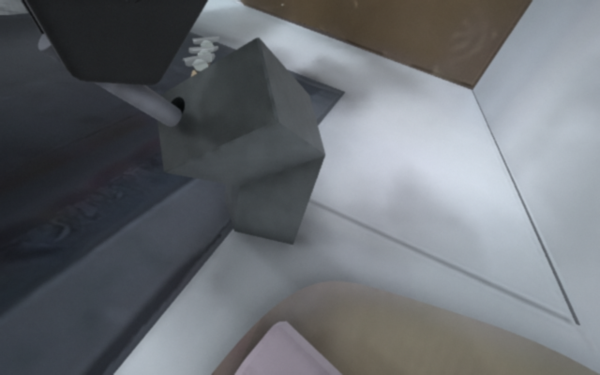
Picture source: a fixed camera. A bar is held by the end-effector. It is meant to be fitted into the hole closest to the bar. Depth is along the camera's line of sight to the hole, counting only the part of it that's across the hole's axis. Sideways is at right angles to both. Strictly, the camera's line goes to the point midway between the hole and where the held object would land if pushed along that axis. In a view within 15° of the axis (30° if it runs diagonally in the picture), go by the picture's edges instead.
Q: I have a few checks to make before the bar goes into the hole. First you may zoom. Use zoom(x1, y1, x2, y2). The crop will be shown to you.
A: zoom(90, 50, 220, 180)
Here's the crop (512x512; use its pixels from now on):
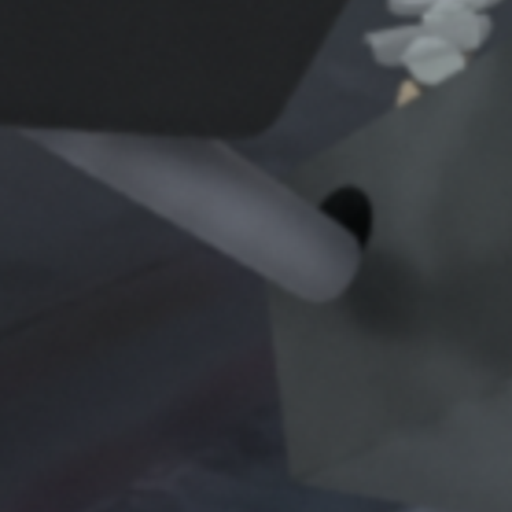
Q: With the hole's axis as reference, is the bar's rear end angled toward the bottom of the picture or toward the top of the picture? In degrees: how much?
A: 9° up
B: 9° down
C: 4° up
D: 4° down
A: A
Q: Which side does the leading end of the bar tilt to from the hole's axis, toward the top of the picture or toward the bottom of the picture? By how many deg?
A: 9° down
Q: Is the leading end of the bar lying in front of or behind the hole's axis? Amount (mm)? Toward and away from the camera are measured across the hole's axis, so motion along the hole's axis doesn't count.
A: 3 mm in front
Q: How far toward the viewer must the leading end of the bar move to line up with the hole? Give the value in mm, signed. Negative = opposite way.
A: -3
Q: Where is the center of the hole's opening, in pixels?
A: (341, 227)
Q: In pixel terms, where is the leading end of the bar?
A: (330, 267)
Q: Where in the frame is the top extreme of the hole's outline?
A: (356, 186)
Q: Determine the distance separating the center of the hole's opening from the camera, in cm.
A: 8.1 cm
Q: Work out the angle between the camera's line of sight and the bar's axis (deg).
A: 54
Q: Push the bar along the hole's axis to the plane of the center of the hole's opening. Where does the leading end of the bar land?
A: (357, 278)
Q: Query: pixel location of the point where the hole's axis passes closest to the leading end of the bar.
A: (314, 214)
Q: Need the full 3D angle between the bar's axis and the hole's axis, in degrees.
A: 9
